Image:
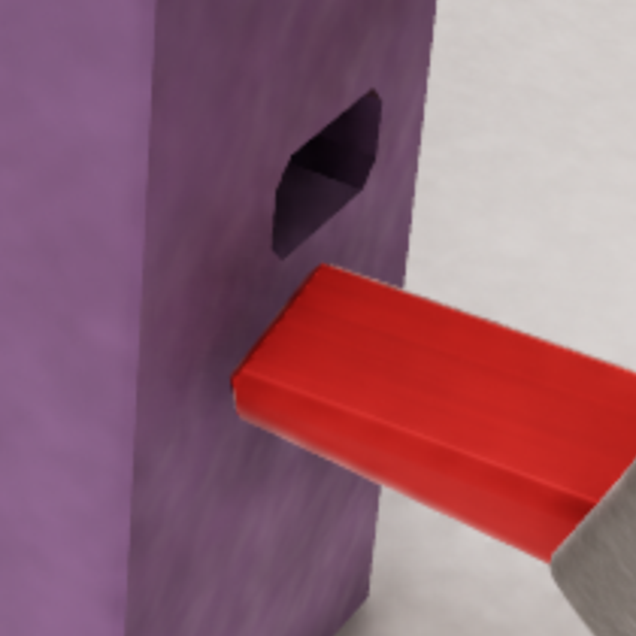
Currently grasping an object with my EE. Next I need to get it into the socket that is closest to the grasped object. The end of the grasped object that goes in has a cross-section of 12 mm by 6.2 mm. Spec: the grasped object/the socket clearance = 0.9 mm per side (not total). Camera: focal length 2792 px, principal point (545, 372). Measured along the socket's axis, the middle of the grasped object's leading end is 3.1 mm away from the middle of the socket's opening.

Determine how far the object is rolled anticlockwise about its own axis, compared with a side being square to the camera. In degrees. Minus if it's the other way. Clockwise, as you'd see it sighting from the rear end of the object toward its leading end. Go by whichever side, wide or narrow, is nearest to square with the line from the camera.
-34
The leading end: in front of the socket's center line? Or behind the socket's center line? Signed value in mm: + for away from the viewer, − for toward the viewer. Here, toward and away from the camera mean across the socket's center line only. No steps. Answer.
-6.7
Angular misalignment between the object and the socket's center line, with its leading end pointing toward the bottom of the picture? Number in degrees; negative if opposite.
-1
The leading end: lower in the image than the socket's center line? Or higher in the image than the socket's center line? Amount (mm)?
10.8 mm lower
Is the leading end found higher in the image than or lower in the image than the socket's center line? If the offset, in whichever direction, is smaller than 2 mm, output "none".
Lower
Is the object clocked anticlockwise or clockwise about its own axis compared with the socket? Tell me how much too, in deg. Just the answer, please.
17 deg anticlockwise
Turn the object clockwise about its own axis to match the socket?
Yes
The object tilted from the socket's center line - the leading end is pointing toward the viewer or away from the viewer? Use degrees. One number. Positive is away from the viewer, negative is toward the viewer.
1
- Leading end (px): (269, 332)
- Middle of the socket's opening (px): (327, 173)
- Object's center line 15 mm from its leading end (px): (481, 420)
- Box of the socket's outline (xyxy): [271, 91, 382, 257]
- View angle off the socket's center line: 67 deg
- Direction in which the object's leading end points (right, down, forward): [-0.88, -0.36, 0.30]
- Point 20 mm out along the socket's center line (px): (604, 278)
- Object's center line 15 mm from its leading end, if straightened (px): (482, 418)
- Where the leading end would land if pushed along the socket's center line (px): (227, 315)
